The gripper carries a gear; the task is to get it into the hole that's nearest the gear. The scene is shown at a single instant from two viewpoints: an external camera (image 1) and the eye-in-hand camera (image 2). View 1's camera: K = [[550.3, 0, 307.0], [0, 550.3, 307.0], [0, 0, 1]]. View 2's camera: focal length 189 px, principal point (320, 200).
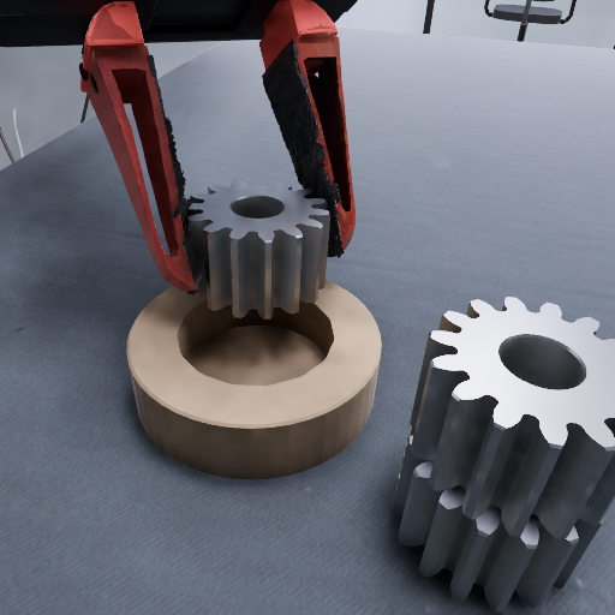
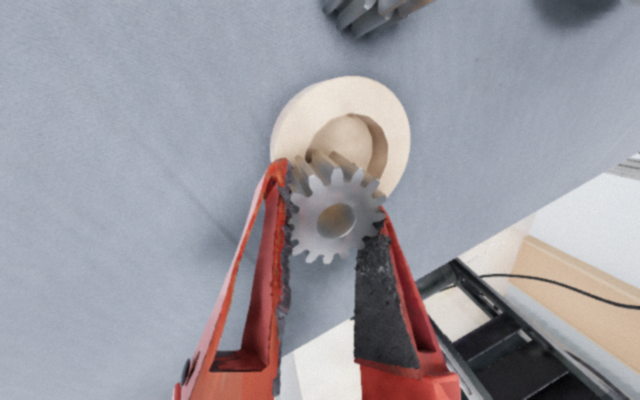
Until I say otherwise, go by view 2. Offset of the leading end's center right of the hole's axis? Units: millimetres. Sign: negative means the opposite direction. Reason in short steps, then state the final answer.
Leading end at (318, 193), hole at (348, 163)
Gap along the axis ≈ 3.8 mm
Pushed straight in, it lands at (315, 189)
Its miss has a component of 32.3 px left
Scale that way ≈ 1.9 px/mm
Offset = 32.3 / 1.9 = 17.0 mm
Final answer: -17.0
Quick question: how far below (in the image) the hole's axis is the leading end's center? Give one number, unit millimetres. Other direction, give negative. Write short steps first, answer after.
Leading end at (318, 193), hole at (348, 163)
Gap along the axis ≈ 3.8 mm
Pushed straight in, it lands at (315, 189)
Its miss has a component of 23.0 px down in the image
Scale that way ≈ 1.9 px/mm
Offset = 23.0 / 1.9 = 12.1 mm
Final answer: 12.1
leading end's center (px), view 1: (257, 280)
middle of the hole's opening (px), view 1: (256, 331)
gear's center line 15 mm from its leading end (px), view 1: (257, 238)
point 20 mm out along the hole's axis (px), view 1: (255, 272)
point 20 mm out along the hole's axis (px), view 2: (370, 177)
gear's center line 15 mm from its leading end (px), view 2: (328, 208)
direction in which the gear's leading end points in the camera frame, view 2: [-0.28, -0.46, 0.84]
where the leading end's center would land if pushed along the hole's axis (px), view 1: (257, 290)
